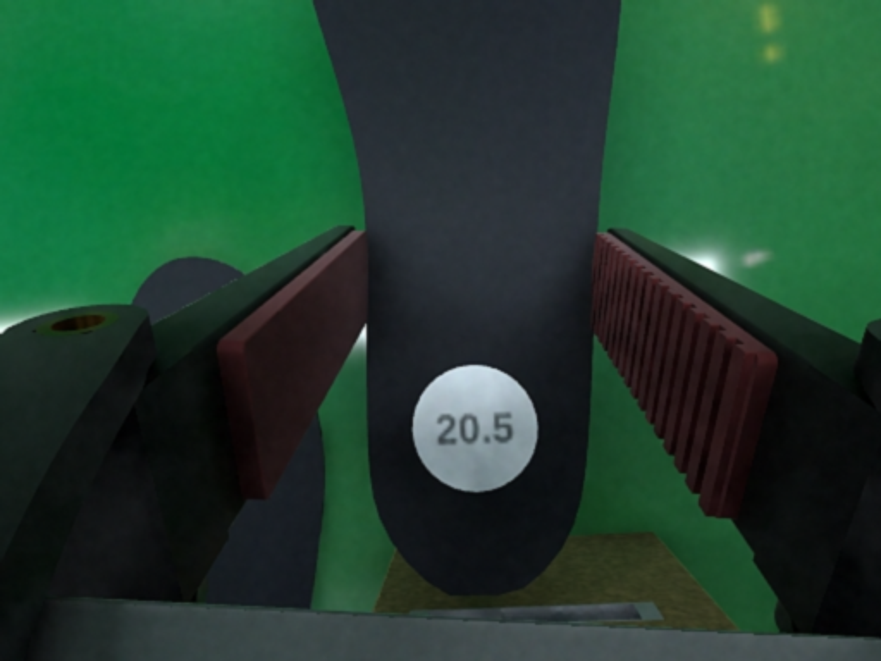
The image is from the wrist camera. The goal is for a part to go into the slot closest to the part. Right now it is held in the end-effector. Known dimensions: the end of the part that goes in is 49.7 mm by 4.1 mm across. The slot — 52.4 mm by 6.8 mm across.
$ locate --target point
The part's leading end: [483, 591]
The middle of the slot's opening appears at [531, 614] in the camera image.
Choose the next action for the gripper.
Move the part 11.4 mm right and 5.3 mm to the far side. Then slide it straight in.
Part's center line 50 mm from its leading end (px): [468, 386]
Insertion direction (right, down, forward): [0.07, 1.00, -0.01]
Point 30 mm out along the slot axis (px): [522, 495]
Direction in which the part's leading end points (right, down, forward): [0.07, 1.00, 0.02]
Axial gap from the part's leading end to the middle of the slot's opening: 9.0 mm
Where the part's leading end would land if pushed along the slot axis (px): [485, 628]
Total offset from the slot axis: 12.5 mm
